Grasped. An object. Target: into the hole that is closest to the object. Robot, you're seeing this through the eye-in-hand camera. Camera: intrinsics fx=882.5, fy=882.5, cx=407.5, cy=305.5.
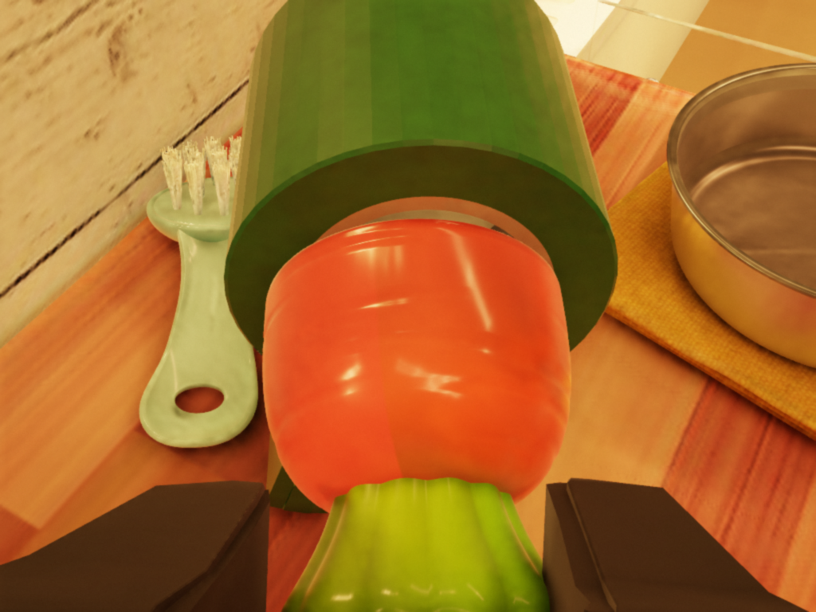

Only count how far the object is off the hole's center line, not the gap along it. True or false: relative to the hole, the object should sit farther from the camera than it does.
True
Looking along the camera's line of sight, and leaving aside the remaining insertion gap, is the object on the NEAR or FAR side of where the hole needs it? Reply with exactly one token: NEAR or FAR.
NEAR
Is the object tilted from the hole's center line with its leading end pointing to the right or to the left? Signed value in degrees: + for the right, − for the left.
1
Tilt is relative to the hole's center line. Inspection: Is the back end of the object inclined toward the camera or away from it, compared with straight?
The back end is inclined 11° away from the camera.
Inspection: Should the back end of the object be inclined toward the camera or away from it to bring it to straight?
The back end should be inclined 11° toward the camera.
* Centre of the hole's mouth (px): (421, 296)
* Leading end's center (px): (410, 303)
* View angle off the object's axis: 60 deg
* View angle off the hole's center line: 49 deg
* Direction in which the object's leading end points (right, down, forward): [-0.04, -0.87, 0.50]
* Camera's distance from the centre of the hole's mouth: 14.4 cm
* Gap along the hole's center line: 23 mm
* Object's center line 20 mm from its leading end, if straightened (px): (418, 440)
